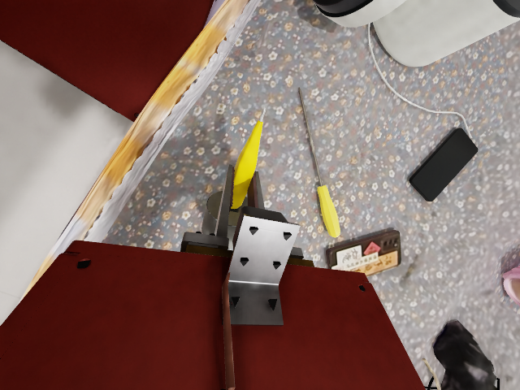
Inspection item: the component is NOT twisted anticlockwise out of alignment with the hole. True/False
False
